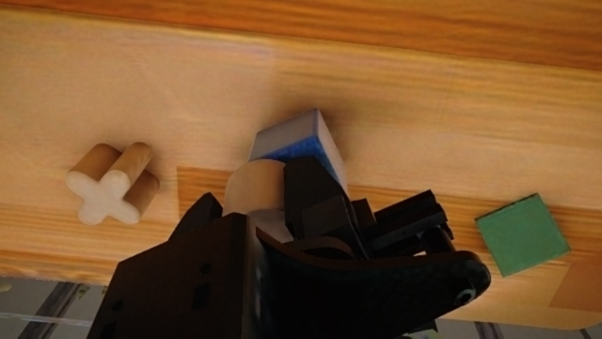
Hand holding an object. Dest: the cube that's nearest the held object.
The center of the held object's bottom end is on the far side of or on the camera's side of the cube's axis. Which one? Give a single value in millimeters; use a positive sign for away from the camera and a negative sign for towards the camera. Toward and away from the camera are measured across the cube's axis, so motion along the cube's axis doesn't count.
3.9
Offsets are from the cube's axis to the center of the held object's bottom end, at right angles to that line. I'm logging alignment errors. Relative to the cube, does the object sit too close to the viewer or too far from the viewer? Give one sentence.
It sits too far from the viewer.
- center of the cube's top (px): (298, 185)
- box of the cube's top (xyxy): [243, 136, 350, 228]
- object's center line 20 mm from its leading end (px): (266, 226)
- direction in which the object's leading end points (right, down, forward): [-0.08, -0.50, 0.86]
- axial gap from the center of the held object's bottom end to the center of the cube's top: 2.4 mm
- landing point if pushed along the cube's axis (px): (266, 189)
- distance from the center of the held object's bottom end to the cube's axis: 12.0 mm
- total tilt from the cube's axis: 7°
